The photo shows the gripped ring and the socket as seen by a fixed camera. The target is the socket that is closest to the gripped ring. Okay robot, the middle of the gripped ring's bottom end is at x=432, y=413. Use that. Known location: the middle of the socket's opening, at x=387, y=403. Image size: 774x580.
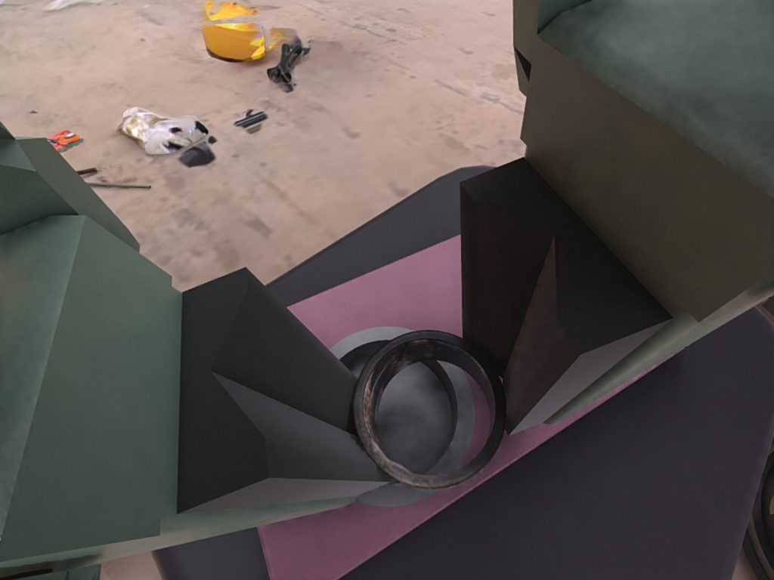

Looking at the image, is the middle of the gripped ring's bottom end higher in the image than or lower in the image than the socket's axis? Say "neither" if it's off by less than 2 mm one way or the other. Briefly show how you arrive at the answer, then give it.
Lower end at x=432, y=413, socket at x=387, y=403
Gap along the axis ≈ 3.6 mm
Pushed straight in, it lands at x=430, y=417
Its miss has a component of 14.0 px down in the image
Scale that way ≈ 4.32 px/mm
Offset = 14.0 / 4.32 = 3.2 mm
So: lower
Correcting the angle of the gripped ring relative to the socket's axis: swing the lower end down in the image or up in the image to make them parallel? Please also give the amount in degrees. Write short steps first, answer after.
Lower end at x=432, y=413
10 mm back along its center line: x=428, y=404
If it were straight, that would be at x=437, y=401
The difference has a component of 2.8 px down in the image
At about 5.07 px/mm, that's 2.8 / 5.07 = 0.6 mm
Its top leans asin(0.6 / 10) = 3° that way, so its lower end points up in the image
So: down, 3°
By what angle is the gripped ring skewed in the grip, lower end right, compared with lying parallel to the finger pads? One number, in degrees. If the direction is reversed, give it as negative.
0
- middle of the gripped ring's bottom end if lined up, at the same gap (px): x=387, y=399
